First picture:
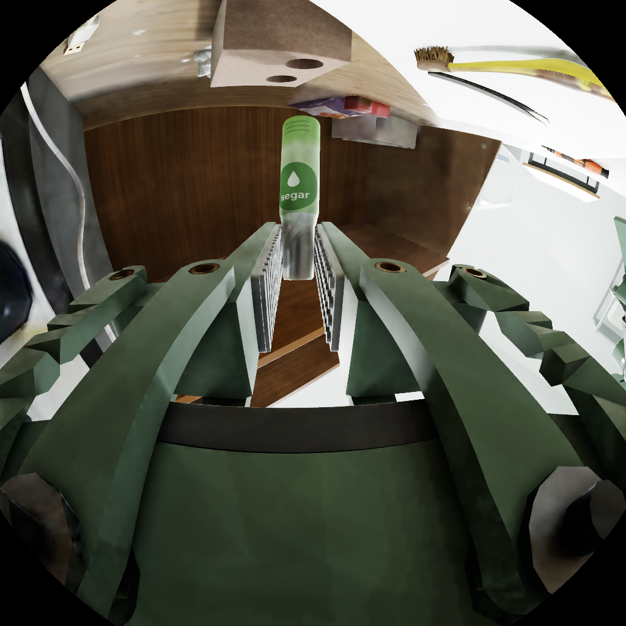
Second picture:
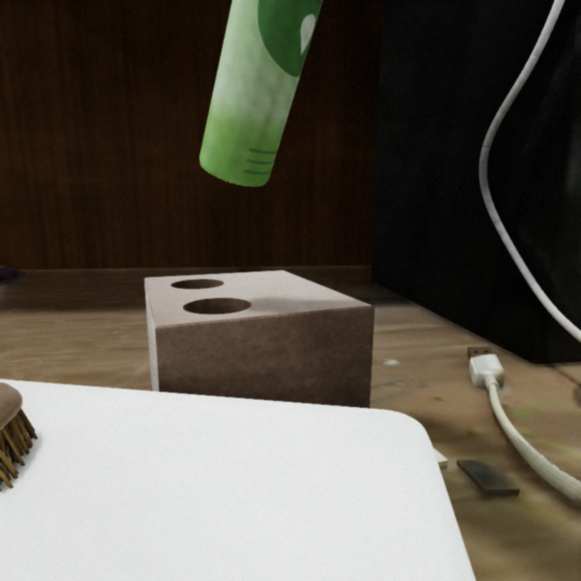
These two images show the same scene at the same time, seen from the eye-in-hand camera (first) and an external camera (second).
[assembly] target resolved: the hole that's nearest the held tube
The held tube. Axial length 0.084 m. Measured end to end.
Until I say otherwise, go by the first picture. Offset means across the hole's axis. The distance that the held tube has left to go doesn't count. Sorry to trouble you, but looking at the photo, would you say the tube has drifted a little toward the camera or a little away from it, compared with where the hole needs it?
toward
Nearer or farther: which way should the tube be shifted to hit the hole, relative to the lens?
Farther
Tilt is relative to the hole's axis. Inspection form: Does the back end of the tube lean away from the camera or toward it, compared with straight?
The back end leans 27° toward the camera.
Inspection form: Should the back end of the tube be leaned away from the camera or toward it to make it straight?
The back end should be leaned 27° away from the camera.
